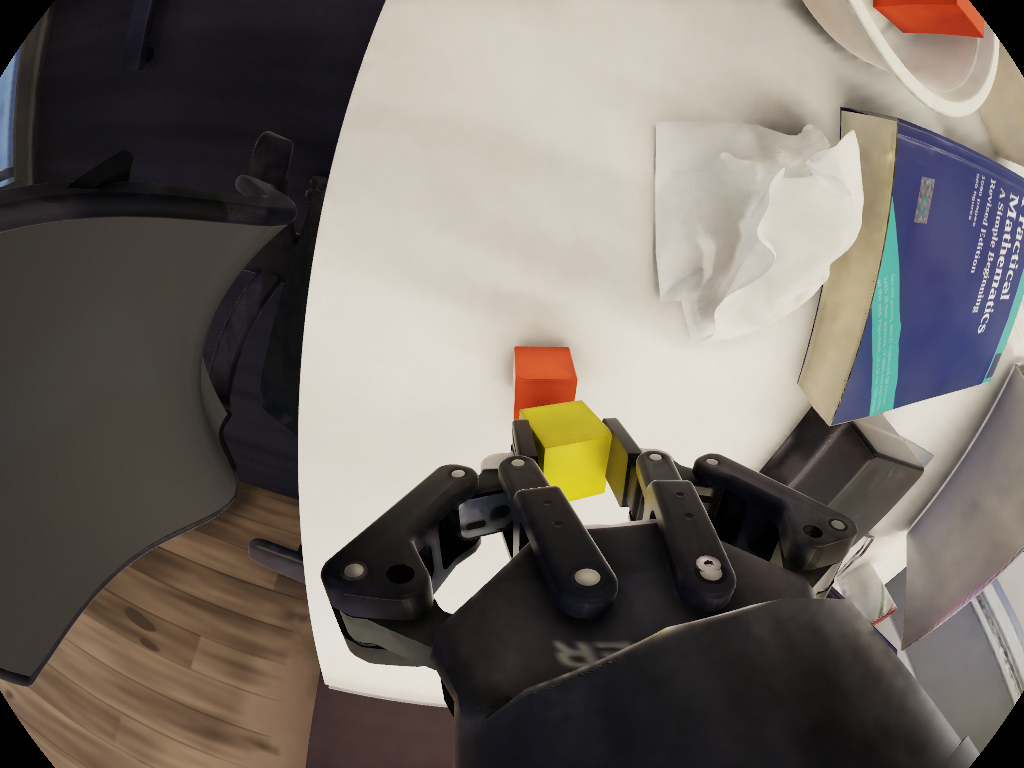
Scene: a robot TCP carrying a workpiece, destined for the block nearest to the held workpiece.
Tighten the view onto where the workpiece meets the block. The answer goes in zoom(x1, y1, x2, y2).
zoom(430, 360, 620, 550)
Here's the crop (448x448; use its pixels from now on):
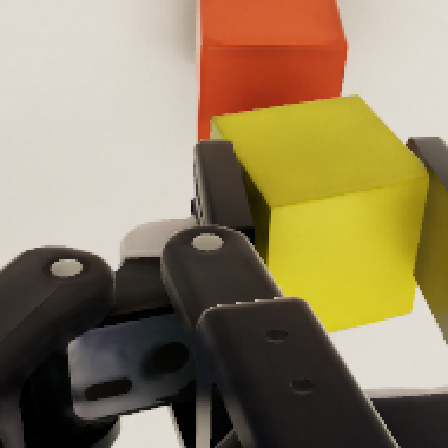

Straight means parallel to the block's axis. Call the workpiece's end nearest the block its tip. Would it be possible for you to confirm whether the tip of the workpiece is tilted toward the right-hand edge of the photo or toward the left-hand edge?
It is tilted toward the left-hand edge.

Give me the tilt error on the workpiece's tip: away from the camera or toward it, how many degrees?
Away from the camera, 7°

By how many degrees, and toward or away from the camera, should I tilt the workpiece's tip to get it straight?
7 degrees, toward the camera.

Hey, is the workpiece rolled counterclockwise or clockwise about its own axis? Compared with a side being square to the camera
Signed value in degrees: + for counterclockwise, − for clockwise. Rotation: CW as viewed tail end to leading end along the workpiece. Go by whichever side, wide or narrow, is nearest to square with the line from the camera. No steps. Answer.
-31

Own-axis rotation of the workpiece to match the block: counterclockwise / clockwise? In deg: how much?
0°
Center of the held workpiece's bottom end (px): (282, 173)
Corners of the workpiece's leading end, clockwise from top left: (210, 115), (358, 92), (345, 223), (208, 249)
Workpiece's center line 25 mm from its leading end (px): (336, 249)
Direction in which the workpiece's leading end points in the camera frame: [-0.29, -0.43, 0.86]
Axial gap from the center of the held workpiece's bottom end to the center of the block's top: 21 mm
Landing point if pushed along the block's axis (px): (271, 103)
